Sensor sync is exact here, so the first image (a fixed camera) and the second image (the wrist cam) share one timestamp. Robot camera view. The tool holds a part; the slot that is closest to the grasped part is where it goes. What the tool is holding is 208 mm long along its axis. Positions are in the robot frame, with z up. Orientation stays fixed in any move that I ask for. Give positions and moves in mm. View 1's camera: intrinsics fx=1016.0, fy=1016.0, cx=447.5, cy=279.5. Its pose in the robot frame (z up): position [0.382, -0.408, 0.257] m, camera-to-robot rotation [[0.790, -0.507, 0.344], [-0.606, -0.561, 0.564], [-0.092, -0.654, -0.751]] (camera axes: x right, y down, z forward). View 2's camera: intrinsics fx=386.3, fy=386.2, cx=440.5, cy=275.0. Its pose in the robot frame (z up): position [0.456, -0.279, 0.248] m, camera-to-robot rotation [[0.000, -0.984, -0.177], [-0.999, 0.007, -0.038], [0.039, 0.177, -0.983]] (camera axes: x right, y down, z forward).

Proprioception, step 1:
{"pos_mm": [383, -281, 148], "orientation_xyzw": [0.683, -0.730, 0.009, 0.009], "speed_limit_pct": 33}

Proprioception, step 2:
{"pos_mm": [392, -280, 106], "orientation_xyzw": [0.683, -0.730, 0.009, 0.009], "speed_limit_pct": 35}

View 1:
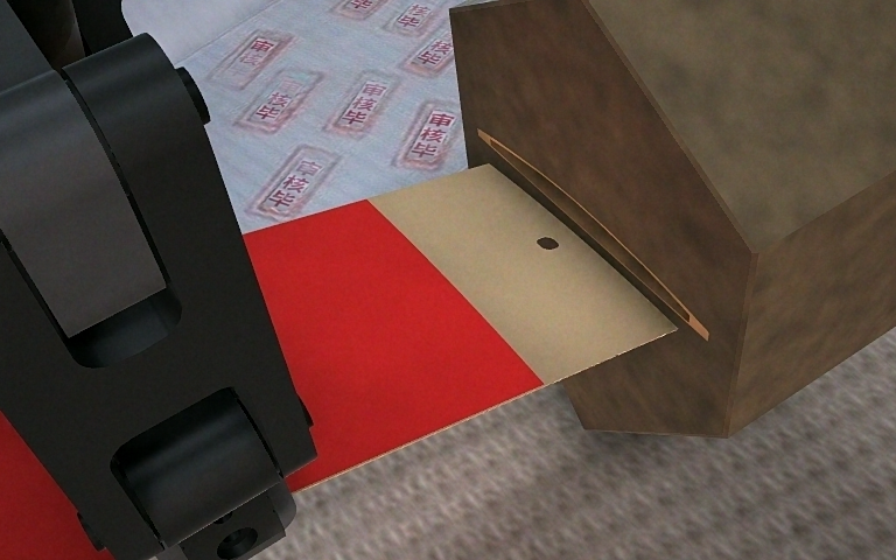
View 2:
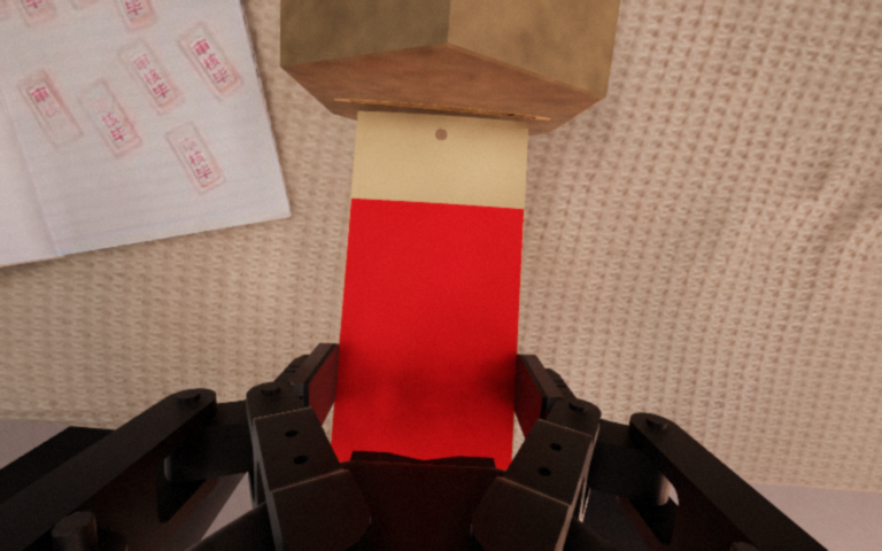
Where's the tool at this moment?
[392, -280, 106]

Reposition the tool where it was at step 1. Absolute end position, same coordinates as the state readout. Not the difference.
[383, -281, 148]
